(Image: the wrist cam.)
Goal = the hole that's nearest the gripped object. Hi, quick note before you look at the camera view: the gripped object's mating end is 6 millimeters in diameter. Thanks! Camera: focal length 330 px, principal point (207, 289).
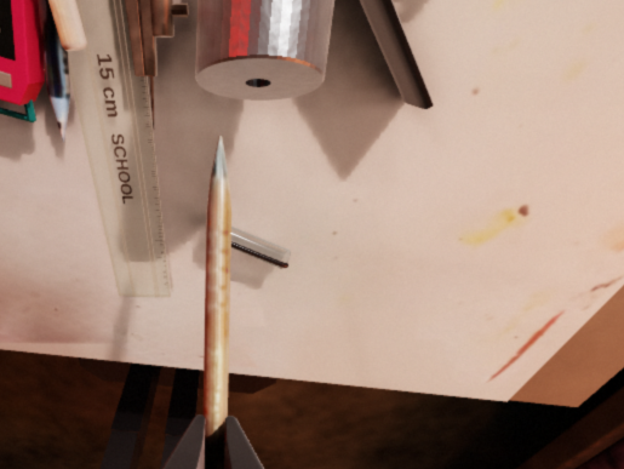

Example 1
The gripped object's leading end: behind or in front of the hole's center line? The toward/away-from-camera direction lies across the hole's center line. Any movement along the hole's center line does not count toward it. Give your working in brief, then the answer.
Leading end at (220, 136), hole at (258, 83)
Gap along the axis ≈ 15.1 mm
Pushed straight in, it lands at (223, 76)
Its miss has a component of 5.6 px toward the viewer
Scale that way ≈ 1.21 px/mm
Offset = 5.6 / 1.21 = 4.6 mm
Answer: In front
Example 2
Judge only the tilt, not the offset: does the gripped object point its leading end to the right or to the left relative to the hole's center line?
Left
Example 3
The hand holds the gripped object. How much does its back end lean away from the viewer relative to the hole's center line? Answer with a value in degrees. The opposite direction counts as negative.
-12
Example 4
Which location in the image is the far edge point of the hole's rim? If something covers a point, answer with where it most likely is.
(257, 87)
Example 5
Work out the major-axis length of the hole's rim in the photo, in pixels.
25 px
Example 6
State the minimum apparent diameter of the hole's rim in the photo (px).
8 px
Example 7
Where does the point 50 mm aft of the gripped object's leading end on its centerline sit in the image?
(216, 309)
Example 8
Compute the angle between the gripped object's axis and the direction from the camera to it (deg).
69°
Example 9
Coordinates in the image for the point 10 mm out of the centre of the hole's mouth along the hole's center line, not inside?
(255, 121)
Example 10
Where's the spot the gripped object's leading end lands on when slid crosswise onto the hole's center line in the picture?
(253, 140)
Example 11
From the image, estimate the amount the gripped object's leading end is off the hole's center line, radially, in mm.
10.8 mm
